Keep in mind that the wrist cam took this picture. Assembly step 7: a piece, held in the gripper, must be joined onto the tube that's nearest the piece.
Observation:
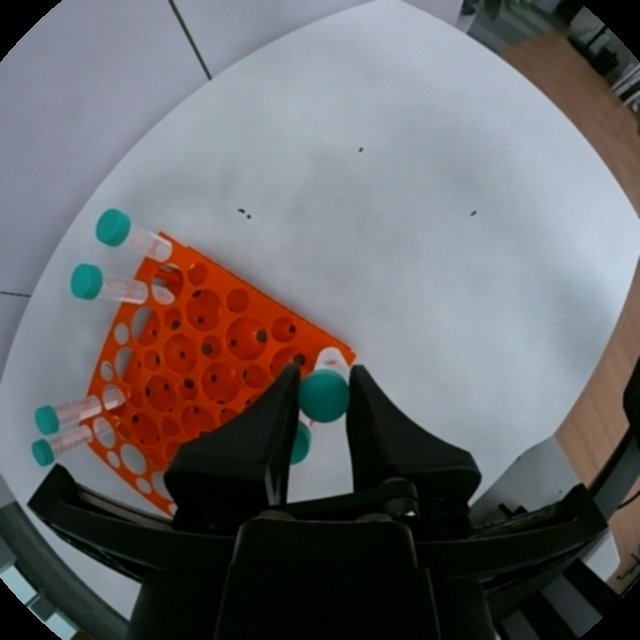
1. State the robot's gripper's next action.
Move the piece 3.5 mm right and 6.4 mm toward the top of the picture. Then guide it straight on.
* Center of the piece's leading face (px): (323, 393)
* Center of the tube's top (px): (332, 378)
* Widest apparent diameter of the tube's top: 40 px
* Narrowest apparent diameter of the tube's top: 39 px
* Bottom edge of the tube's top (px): (332, 398)
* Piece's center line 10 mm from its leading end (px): (323, 398)
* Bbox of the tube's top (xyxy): [312, 358, 352, 397]
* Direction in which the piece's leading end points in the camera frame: [0.01, 0.04, 1.00]
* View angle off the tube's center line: 11°
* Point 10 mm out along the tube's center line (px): (332, 383)
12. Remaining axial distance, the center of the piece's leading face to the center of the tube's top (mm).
Hard to tell when looking along the axis: about 0 to 9 mm. A side view would help.
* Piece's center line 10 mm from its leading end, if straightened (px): (323, 399)
